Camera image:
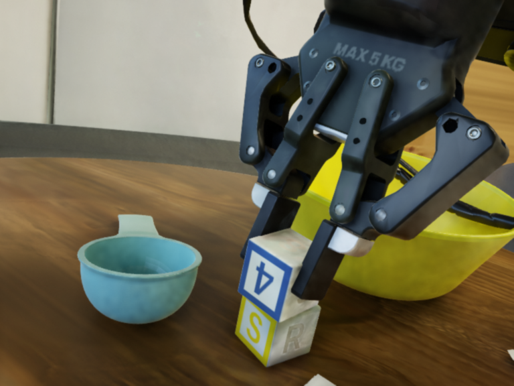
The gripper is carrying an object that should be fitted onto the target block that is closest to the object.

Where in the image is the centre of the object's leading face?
x=277, y=298
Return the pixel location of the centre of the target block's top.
x=282, y=297
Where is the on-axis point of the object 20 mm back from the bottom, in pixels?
x=285, y=264
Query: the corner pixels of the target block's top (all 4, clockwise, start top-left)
x=242, y=287, x=286, y=277, x=322, y=307, x=277, y=320
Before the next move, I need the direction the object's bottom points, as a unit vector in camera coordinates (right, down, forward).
[-0.18, 0.91, 0.36]
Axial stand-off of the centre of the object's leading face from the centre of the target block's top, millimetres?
2.8 mm
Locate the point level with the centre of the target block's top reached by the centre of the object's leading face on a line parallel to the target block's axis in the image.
x=276, y=303
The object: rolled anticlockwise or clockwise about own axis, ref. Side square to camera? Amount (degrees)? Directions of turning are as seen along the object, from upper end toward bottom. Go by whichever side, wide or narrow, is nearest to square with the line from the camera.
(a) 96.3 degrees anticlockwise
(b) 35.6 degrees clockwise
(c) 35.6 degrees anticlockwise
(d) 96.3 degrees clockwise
b
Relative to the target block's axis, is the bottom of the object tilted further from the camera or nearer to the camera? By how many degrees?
Nearer, 0.1 degrees
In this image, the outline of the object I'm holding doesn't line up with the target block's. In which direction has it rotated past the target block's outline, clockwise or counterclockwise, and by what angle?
Counterclockwise, 9.1°.
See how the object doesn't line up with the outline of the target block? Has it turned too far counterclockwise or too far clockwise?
counterclockwise
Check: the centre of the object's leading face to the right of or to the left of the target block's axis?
Left
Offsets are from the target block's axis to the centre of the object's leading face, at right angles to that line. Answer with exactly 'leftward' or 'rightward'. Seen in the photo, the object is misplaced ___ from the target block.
leftward
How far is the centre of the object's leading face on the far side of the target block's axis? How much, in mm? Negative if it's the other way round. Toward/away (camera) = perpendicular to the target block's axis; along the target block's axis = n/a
-6.7
